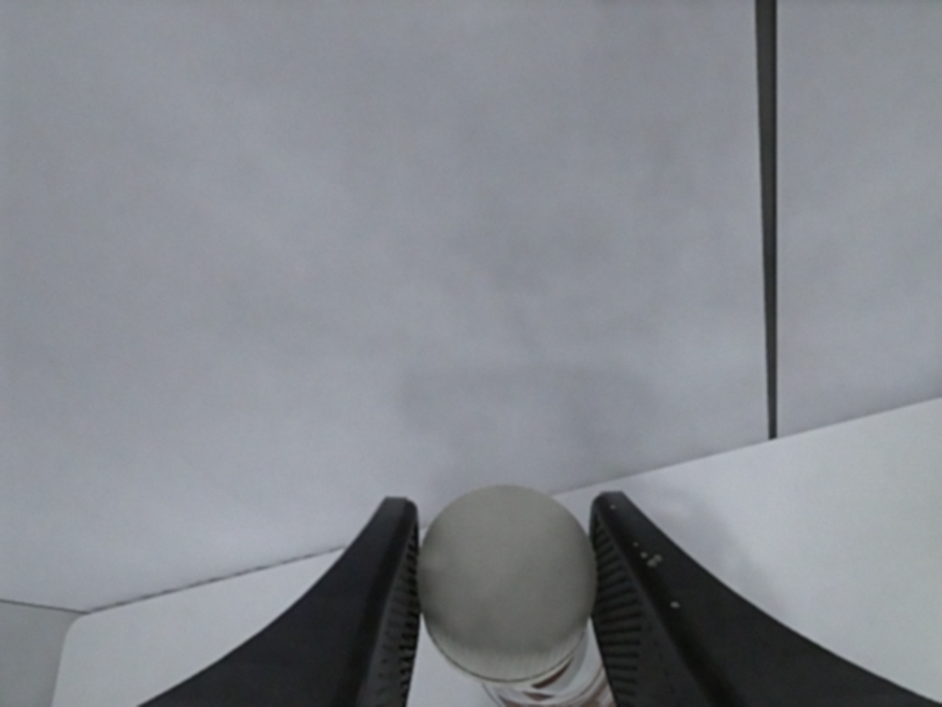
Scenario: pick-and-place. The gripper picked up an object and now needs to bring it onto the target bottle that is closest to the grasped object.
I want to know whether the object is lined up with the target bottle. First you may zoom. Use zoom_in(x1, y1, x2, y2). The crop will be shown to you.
zoom_in(340, 417, 630, 707)
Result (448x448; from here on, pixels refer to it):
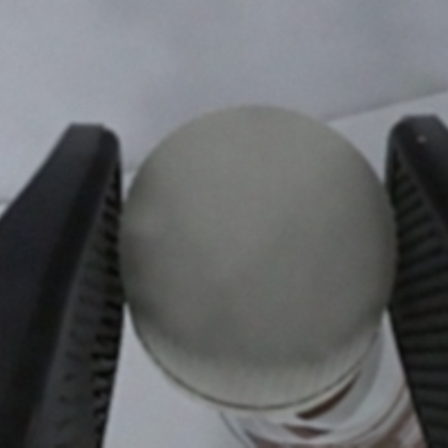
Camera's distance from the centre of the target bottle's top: 13.7 cm
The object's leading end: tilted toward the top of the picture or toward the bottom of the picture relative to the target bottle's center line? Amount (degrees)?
Down, 20°
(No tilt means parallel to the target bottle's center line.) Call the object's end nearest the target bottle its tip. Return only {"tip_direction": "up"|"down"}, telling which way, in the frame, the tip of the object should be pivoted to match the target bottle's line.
{"tip_direction": "up"}
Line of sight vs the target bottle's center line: 19°
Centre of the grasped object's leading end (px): [254, 277]
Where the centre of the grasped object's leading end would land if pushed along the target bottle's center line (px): [279, 288]
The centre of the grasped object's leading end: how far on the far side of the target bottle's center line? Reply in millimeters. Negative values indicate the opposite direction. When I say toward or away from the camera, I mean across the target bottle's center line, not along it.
+2.5
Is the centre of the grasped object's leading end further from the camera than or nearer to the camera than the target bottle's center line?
Further
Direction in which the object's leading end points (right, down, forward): [0.02, 0.67, 0.74]
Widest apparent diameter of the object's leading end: 263 px
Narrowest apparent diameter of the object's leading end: 254 px
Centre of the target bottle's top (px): [286, 329]
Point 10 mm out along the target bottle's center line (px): [259, 320]
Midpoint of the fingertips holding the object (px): [253, 179]
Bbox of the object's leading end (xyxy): [126, 159, 384, 418]
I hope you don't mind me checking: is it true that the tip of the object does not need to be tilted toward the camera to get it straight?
No
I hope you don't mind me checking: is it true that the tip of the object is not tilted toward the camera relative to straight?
Yes
